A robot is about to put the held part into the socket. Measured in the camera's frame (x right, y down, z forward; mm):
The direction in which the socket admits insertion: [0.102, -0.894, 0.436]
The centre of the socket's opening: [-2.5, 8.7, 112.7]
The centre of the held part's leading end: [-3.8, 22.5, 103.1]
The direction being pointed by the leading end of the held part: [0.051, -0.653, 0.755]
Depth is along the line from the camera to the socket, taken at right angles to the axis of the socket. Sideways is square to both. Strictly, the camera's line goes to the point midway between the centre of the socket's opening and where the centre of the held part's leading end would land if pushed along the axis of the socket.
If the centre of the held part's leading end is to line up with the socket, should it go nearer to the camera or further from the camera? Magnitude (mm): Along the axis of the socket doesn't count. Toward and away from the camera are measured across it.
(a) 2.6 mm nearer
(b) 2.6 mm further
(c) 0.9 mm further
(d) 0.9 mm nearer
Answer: b
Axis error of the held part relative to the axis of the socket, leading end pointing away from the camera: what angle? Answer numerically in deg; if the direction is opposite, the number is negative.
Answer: +23
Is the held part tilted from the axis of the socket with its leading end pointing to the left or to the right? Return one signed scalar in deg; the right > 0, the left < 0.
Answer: -1
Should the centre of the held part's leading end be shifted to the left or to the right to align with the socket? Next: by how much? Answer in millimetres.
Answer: 0.2 mm left
